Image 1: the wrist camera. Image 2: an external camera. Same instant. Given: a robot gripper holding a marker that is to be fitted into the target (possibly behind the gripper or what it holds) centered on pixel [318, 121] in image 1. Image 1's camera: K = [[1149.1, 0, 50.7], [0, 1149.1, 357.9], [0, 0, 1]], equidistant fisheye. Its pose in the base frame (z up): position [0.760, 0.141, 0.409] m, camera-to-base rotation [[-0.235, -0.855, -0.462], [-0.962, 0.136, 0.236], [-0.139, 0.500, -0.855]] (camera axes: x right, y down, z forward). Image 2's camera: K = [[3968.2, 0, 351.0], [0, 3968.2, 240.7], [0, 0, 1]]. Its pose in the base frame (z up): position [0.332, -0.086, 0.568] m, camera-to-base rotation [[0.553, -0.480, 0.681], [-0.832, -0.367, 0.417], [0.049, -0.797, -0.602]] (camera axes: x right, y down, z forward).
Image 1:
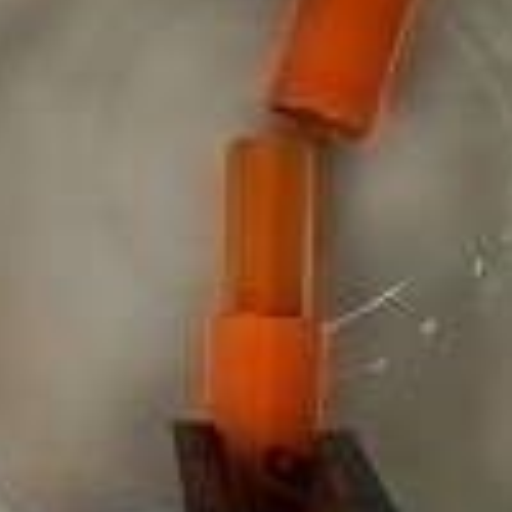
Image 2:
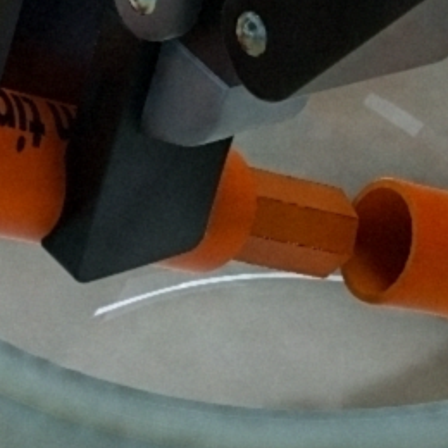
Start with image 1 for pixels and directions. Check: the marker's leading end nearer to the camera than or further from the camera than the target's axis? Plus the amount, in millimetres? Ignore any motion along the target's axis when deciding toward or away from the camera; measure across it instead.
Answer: 2.0 mm further

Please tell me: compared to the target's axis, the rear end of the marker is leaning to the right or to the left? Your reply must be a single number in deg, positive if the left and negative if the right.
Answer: -16

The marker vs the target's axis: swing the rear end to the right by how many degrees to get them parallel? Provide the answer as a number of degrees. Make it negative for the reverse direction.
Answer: -16

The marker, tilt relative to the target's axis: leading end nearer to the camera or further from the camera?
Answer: further

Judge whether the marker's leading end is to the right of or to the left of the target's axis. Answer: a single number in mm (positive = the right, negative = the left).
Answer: -5.8
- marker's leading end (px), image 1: [271, 146]
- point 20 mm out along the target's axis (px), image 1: [279, 246]
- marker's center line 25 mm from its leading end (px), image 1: [266, 307]
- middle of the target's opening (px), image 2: [377, 241]
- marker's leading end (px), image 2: [318, 231]
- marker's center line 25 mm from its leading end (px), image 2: [210, 207]
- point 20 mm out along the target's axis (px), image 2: [262, 219]
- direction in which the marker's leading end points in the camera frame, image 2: [0.57, 0.12, 0.82]
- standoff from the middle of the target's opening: 5.6 mm
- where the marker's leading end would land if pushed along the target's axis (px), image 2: [350, 237]
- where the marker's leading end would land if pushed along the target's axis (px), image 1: [281, 112]

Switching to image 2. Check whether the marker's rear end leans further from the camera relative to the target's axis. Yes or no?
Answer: no

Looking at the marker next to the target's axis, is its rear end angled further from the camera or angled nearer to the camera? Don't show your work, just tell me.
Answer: nearer
